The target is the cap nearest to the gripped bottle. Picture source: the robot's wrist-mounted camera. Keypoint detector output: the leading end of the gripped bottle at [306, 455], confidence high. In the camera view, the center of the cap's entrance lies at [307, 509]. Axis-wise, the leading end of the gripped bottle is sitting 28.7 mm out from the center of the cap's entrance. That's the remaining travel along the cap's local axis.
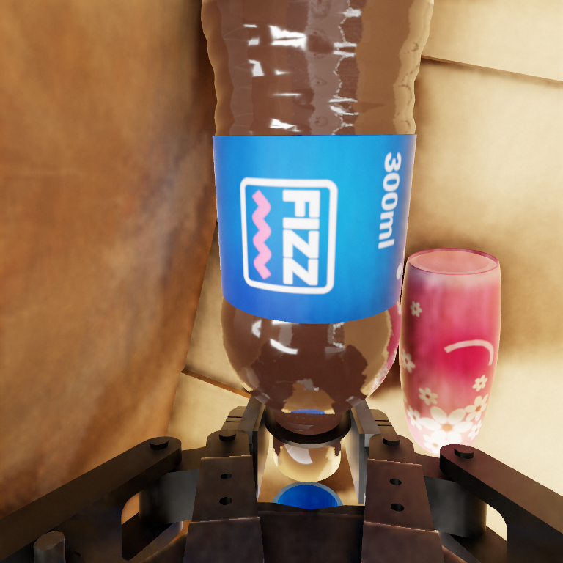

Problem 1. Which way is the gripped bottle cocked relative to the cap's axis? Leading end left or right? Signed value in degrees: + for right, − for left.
-1
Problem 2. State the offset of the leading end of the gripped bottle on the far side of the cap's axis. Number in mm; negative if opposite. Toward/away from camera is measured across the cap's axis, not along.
-2.4
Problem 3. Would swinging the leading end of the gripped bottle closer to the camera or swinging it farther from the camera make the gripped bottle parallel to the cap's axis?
closer
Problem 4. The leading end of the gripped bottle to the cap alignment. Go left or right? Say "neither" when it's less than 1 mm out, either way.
neither
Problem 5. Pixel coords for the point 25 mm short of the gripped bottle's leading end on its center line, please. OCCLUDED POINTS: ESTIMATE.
[307, 399]
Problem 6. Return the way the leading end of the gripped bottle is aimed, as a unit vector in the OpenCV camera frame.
[0.01, 0.94, 0.35]
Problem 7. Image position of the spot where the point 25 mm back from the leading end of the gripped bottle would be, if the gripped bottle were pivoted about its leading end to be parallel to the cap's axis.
[306, 398]
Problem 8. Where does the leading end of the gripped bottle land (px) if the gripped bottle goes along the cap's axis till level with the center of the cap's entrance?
[306, 514]
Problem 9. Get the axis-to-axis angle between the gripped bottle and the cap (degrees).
3
